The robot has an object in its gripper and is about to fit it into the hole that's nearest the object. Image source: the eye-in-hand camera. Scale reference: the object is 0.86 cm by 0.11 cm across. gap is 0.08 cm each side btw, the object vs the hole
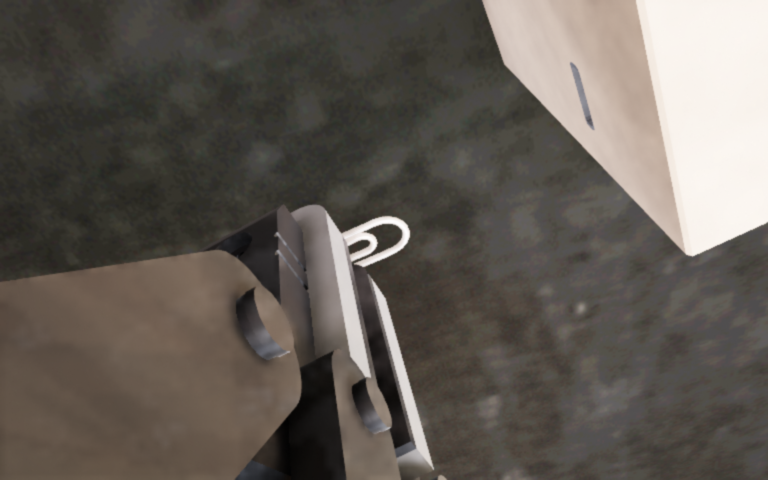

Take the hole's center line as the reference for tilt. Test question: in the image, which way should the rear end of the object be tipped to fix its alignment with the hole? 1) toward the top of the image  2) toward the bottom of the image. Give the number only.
2

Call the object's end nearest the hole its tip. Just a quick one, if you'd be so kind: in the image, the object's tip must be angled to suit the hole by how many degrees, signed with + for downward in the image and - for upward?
-1.7°

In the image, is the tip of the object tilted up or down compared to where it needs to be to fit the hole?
down

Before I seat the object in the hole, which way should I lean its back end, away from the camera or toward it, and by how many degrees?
Toward the camera, by 3.1 degrees.

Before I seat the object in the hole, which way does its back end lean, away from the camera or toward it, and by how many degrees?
Away from the camera, by 3.1 degrees.

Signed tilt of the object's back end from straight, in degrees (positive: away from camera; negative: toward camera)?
+3.1°

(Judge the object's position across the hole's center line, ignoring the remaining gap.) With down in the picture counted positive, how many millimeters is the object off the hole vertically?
6.1 mm
